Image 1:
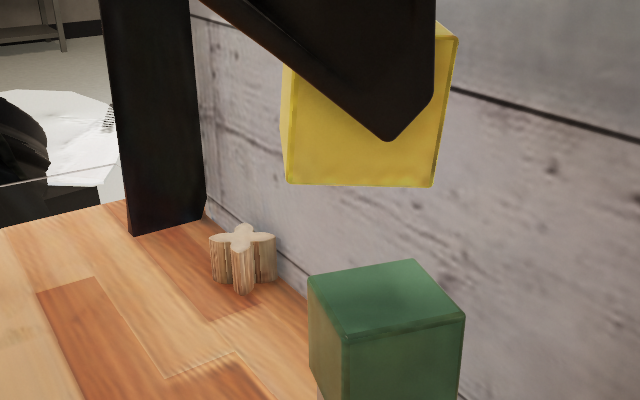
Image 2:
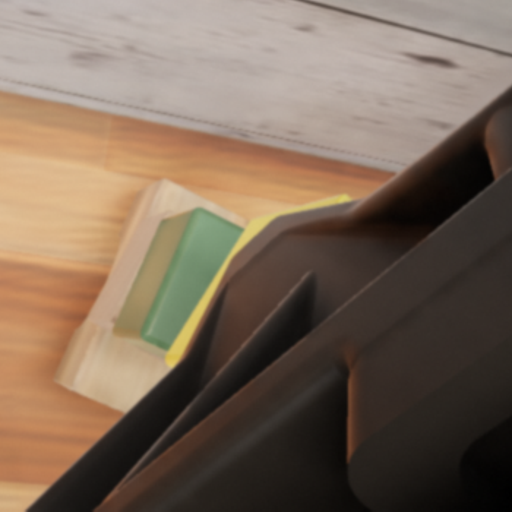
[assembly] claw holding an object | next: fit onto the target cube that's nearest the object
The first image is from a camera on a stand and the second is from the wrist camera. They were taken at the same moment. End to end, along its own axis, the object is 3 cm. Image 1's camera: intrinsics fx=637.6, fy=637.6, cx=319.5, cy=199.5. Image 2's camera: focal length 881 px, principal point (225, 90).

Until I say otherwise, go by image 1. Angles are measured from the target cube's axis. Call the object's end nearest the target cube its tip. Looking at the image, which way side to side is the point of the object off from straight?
Left

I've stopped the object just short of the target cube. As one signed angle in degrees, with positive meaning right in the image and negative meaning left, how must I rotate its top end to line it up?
-6°

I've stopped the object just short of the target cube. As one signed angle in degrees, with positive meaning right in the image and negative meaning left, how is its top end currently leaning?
6°

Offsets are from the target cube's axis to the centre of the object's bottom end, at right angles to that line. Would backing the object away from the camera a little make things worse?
No

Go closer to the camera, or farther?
Farther.

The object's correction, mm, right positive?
8 mm

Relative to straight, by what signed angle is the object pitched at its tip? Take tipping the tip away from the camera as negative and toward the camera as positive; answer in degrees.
-2°

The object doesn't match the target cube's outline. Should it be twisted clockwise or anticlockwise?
anticlockwise

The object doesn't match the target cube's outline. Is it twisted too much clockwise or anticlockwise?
clockwise

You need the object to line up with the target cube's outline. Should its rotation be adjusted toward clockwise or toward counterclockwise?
It should be adjusted toward counterclockwise.
